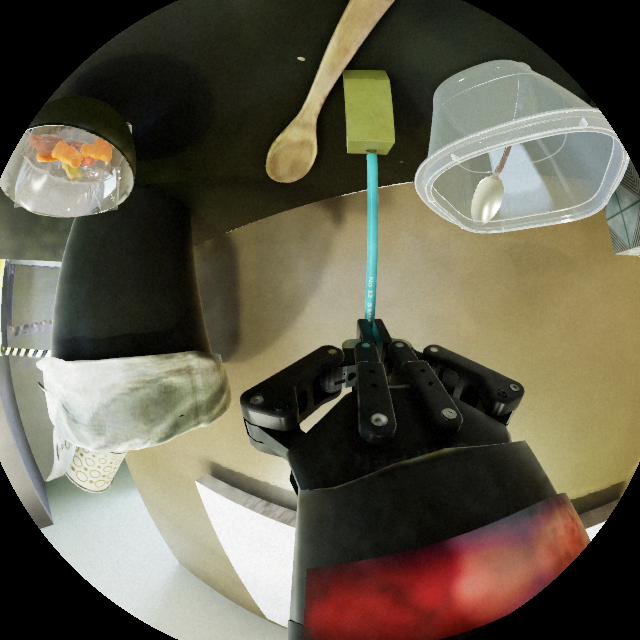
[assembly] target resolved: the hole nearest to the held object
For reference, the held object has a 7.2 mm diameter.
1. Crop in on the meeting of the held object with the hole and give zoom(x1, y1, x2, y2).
zoom(320, 110, 420, 210)
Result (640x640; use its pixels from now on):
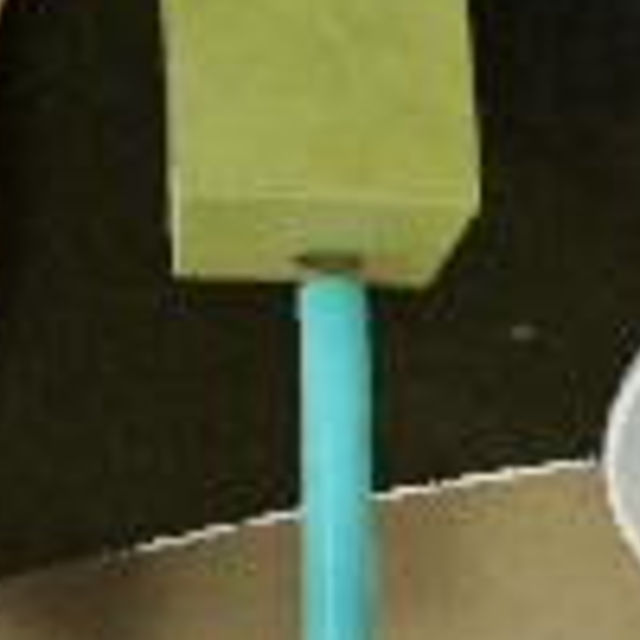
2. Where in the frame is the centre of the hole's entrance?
[329, 260]
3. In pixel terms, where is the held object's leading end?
[331, 285]
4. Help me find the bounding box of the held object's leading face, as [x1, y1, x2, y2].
[298, 271, 364, 298]
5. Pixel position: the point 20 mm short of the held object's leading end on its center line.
[336, 446]
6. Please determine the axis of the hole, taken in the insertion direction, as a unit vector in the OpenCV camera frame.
[-0.02, -0.92, -0.39]
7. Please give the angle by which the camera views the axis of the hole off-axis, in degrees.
73
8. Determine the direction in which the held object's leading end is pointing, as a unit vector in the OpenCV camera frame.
[0.01, -0.97, -0.25]
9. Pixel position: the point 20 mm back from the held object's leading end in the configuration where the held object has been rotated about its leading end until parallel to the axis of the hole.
[336, 453]
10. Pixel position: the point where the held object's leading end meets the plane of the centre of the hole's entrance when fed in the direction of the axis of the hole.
[330, 254]
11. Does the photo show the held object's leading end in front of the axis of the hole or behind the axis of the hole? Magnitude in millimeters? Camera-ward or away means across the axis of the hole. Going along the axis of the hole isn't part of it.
Can't tell exactly from this view: probably between 4.0 mm in front and 7.0 mm behind. I'd look again from closer, or from another side.
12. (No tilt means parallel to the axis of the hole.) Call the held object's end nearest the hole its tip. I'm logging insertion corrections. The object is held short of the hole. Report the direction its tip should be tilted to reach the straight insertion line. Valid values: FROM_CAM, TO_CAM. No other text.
TO_CAM
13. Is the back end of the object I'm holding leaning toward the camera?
Yes.
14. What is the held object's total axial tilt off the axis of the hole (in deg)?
9
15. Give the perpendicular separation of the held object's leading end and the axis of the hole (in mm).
2.5
